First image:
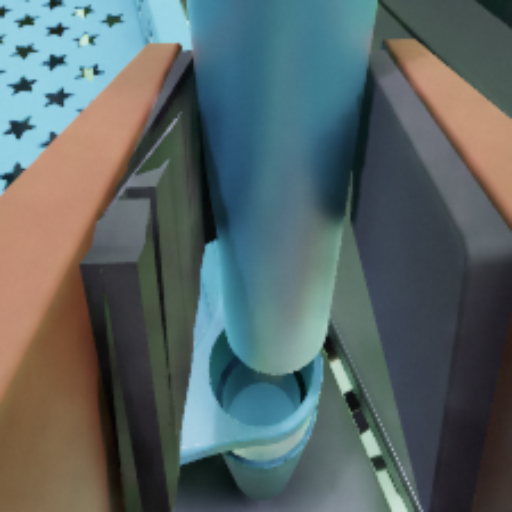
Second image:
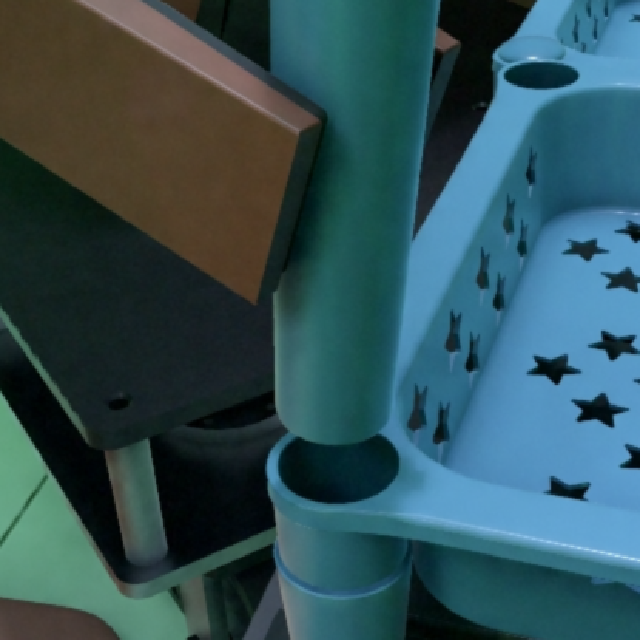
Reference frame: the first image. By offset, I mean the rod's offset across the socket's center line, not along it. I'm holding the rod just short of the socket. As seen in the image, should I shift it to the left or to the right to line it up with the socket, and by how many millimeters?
To the left, 3 mm

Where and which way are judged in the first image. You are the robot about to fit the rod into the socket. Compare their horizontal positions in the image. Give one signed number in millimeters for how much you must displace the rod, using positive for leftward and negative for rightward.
+3 mm

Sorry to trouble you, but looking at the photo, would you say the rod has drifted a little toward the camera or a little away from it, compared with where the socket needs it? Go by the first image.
away

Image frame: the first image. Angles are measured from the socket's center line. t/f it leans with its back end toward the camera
false
